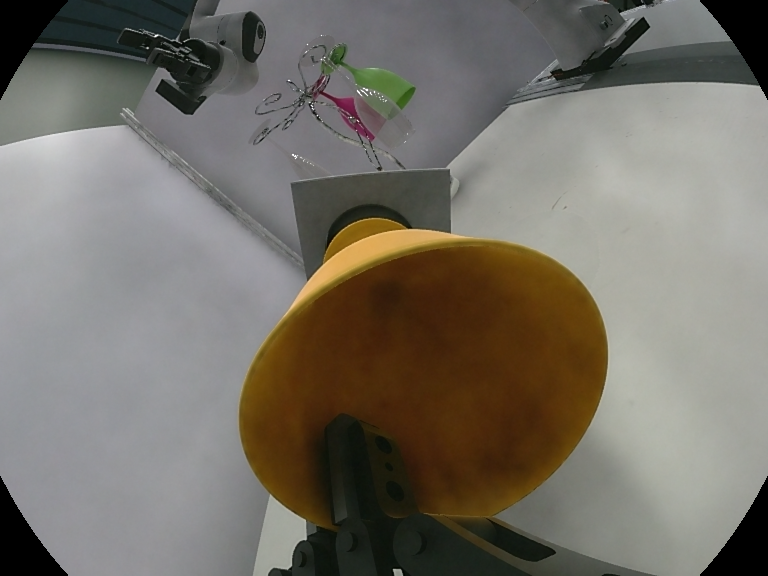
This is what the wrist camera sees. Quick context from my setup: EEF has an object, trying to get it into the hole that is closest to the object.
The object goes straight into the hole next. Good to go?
Not yet. Swing the object's tail end 5° left and 11° away from the camera, pivoting on its leading end. Shift the object 4 mm left and 4 mm towards the camera. Then guide it straight in.
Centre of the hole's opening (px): (371,249)
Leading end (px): (375,270)
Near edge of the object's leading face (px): (376,218)
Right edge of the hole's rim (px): (417,251)
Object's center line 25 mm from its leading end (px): (378,279)
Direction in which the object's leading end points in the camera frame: [-0.12, -0.27, 0.96]
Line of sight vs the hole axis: 19°
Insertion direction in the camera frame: [-0.02, -0.45, 0.89]
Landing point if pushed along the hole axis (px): (375,254)
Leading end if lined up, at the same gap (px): (370,265)
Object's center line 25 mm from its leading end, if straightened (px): (375,286)
